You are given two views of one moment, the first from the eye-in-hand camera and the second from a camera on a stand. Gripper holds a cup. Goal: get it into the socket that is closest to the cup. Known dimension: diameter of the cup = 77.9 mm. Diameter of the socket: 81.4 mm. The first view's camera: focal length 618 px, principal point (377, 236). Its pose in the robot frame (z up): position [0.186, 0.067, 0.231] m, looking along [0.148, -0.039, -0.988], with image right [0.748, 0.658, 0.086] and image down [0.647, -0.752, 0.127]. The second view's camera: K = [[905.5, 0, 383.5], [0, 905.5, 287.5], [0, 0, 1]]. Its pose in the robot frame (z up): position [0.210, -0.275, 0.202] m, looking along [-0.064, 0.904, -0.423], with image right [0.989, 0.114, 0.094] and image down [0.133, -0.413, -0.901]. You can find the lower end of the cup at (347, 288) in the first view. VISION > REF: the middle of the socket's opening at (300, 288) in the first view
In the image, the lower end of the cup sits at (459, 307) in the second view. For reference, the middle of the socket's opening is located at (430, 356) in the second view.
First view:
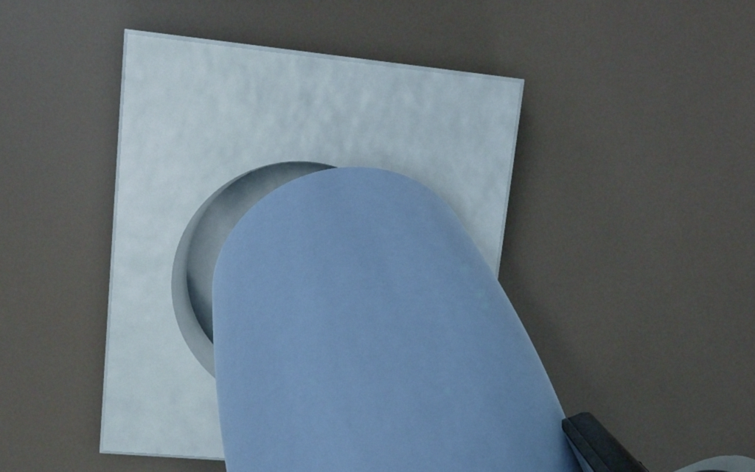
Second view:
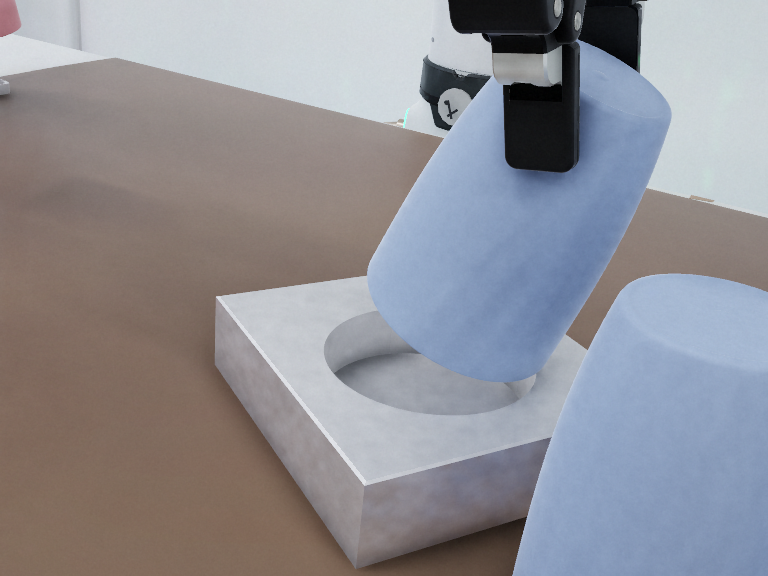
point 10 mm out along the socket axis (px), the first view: (299, 294)
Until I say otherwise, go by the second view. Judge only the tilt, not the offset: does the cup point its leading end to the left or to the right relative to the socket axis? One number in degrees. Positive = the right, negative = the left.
-19
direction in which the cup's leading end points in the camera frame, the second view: [-0.39, 0.73, 0.57]
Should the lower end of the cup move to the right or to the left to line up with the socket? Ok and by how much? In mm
8.7 mm left
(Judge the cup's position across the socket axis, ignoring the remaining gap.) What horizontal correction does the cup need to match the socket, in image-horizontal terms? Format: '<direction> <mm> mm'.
left 8.7 mm
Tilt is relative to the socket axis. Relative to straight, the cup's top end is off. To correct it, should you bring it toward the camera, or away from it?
away
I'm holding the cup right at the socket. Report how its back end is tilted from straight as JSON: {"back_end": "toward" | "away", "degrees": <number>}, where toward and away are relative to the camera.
{"back_end": "toward", "degrees": 10}
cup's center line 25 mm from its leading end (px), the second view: (488, 259)
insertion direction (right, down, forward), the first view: [-0.09, -0.13, 0.99]
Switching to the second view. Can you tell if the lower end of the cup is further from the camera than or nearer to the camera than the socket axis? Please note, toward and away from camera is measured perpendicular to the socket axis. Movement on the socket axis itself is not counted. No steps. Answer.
further
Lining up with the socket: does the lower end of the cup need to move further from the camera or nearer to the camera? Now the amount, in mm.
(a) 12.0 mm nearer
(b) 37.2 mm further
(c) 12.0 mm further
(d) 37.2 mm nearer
a
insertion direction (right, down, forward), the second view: [-0.09, 0.90, 0.42]
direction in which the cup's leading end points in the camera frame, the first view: [-0.21, -0.45, 0.87]
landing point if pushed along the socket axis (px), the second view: (454, 344)
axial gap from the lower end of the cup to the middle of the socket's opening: 16.3 mm
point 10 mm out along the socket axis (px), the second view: (433, 333)
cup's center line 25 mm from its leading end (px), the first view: (362, 338)
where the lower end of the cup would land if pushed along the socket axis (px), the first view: (345, 277)
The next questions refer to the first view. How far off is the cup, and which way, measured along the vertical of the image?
3.1 mm toward the top
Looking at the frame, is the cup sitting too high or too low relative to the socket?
Too high
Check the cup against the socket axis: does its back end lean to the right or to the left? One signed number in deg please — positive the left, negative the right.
-7
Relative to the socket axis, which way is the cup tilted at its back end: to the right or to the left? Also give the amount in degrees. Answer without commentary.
7° right
